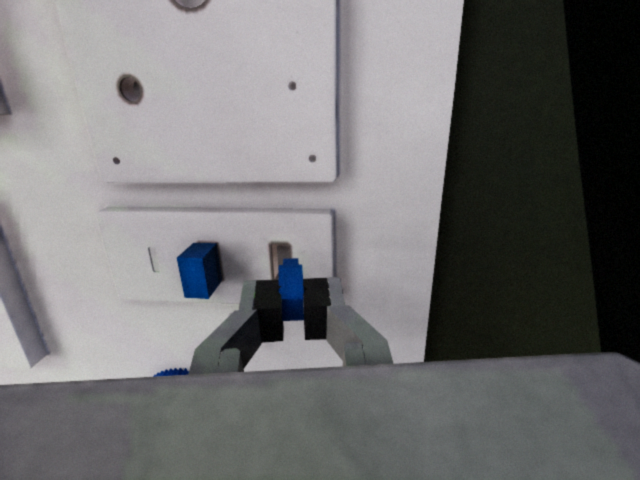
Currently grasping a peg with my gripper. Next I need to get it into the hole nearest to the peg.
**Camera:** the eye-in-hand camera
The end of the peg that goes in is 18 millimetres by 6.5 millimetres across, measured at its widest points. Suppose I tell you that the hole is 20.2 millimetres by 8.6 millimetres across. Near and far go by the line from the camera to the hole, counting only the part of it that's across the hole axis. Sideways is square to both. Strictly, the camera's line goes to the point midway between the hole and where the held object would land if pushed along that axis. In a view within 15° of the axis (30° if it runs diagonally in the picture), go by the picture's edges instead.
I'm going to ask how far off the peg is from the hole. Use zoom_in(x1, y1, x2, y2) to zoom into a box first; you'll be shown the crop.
zoom_in(230, 230, 380, 380)
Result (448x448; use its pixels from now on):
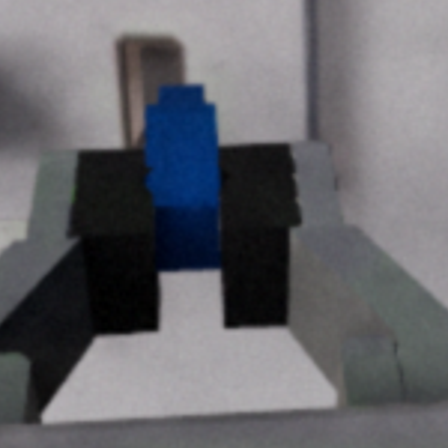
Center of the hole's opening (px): (152,99)
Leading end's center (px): (184,140)
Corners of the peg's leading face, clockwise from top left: (158,85), (204,82), (210,192), (166,195)
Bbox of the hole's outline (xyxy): [121, 42, 181, 154]
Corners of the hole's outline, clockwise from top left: (121,42), (174,43), (181,154), (131,153)
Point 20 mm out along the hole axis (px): (124,160)
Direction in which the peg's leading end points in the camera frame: [-0.07, -0.38, 0.92]
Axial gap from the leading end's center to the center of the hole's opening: 21.7 mm
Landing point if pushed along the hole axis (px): (208,76)
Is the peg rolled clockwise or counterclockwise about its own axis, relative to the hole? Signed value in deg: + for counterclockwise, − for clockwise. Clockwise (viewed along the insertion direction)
0
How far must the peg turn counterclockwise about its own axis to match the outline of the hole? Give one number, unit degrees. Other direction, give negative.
0
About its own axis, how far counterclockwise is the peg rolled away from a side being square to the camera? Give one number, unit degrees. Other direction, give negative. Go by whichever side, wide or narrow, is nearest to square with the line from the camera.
3
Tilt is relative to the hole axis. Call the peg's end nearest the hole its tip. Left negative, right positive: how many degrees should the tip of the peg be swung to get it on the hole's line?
9°
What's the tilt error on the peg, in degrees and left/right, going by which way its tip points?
9° left
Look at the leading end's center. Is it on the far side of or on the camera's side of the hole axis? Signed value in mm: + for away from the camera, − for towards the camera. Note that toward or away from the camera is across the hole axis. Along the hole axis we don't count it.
-7.9
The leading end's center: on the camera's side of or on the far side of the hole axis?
Camera's side
